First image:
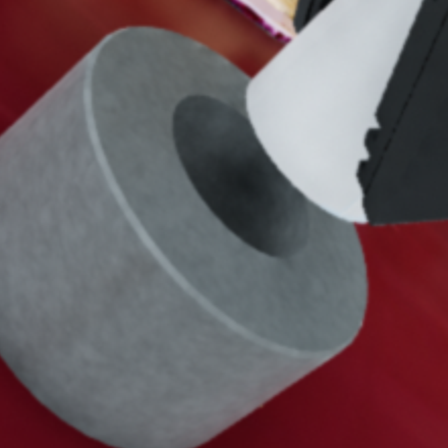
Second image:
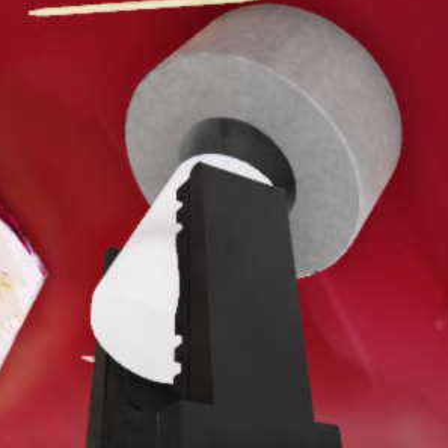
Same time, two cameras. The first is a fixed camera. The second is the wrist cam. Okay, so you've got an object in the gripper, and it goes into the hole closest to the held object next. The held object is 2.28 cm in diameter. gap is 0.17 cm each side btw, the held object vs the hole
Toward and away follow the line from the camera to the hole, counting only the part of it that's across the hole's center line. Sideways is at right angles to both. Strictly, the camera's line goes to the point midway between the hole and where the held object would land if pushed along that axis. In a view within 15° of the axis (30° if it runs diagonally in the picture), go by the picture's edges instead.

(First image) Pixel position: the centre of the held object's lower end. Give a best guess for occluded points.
(317, 144)
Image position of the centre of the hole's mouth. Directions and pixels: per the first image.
(244, 172)
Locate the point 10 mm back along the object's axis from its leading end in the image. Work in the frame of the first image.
(372, 92)
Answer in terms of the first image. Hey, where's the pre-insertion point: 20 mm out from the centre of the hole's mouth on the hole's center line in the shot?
(354, 83)
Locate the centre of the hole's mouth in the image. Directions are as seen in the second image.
(235, 176)
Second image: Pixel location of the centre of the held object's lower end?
(227, 205)
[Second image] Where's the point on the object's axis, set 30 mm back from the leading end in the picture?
(152, 330)
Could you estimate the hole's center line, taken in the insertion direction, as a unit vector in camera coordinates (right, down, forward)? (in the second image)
[0.43, -0.53, 0.73]
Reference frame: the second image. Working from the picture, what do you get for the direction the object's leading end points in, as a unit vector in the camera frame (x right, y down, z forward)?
[0.35, -0.60, 0.72]
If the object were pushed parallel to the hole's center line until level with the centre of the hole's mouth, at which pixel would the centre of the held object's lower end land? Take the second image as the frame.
(259, 168)
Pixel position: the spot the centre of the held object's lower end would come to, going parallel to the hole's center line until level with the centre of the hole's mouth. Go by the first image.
(243, 202)
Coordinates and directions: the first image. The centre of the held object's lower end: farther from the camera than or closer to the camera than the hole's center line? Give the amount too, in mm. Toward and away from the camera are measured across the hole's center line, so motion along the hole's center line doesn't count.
closer, 5.3 mm
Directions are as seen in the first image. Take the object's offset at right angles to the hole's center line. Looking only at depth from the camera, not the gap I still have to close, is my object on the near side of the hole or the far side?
It's on the near side.
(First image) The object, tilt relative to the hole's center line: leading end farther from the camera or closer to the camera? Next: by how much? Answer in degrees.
farther, 5 deg
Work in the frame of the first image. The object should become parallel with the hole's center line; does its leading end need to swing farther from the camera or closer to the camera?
closer
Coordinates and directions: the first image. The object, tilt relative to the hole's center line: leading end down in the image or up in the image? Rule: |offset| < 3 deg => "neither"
down
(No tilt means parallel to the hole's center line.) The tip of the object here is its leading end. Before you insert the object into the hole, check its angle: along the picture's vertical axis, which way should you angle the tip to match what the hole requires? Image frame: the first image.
Up
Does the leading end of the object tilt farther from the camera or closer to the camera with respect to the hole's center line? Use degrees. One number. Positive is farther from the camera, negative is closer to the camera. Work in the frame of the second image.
-1
